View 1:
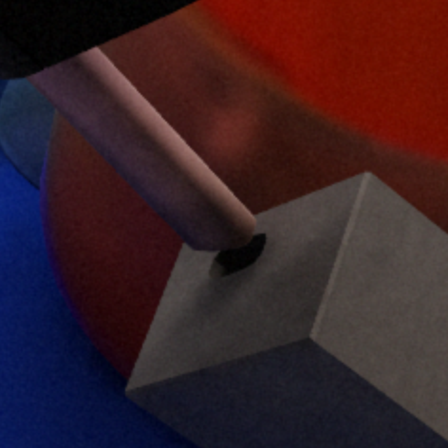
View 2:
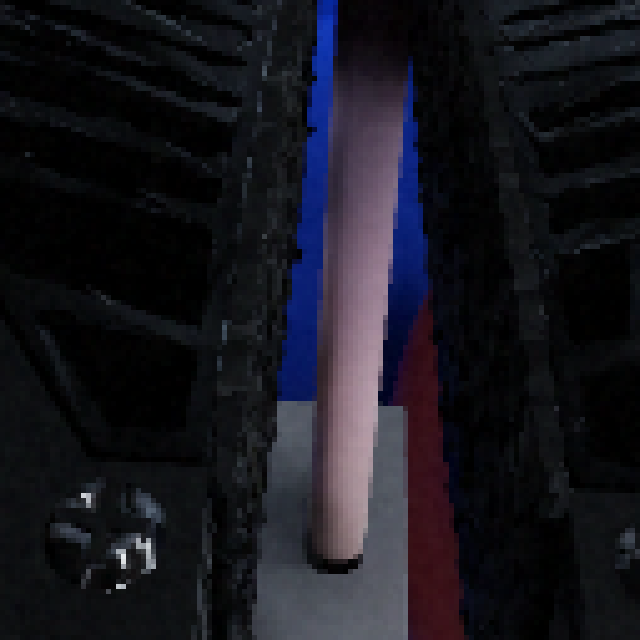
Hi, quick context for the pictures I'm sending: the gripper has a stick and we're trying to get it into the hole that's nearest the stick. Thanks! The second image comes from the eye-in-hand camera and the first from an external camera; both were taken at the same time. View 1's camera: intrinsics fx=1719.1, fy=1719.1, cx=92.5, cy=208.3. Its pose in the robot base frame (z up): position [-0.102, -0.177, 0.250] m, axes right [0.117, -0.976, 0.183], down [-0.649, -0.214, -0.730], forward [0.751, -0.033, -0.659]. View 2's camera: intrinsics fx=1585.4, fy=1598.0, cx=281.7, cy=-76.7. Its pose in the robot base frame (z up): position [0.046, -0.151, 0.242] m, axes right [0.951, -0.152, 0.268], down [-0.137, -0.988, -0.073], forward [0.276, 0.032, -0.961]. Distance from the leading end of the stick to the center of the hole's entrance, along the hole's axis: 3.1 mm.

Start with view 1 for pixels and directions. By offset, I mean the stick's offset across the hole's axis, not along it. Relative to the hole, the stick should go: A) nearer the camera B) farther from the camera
B

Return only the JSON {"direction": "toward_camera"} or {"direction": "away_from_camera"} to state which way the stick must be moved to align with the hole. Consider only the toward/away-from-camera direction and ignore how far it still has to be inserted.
{"direction": "away_from_camera"}

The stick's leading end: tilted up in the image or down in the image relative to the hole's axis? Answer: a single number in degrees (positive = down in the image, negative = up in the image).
7.8

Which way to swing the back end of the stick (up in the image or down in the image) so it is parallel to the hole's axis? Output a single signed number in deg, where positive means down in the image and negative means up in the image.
7.8

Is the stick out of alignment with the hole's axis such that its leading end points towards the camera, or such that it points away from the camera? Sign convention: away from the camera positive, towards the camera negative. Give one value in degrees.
8.9

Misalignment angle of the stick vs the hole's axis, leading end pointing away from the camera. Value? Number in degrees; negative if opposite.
8.9

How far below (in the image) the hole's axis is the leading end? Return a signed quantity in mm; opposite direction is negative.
-1.2

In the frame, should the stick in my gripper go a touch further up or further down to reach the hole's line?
down
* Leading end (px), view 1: [229, 240]
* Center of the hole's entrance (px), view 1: [237, 256]
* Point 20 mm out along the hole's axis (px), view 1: [137, 181]
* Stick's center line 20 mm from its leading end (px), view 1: [148, 155]
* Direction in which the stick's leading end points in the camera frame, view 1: [0.61, 0.61, 0.50]
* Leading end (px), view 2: [337, 514]
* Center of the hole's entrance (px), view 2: [333, 523]
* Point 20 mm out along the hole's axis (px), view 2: [337, 376]
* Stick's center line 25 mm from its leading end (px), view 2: [348, 366]
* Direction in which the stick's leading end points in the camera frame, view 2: [-0.02, 0.78, 0.63]
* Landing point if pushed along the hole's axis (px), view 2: [336, 536]
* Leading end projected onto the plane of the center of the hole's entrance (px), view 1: [244, 251]
